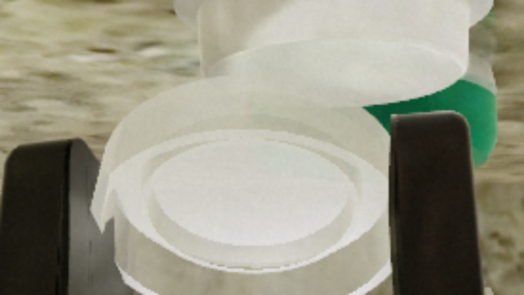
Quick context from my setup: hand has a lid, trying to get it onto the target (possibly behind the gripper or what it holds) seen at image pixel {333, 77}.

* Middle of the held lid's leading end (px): [251, 180]
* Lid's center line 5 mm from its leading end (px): [250, 219]
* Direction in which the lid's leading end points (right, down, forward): [0.01, -0.81, 0.59]
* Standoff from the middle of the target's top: 10.0 mm

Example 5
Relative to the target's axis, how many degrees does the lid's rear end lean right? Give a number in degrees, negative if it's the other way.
0.0

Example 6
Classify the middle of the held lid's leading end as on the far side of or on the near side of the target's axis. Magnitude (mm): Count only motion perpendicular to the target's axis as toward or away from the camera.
Far side, 3.5 mm

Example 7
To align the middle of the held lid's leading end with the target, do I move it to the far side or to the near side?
Near side

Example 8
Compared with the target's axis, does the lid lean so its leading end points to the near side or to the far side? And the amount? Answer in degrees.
Far side, 27.7°

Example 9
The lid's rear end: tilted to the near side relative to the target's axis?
Yes
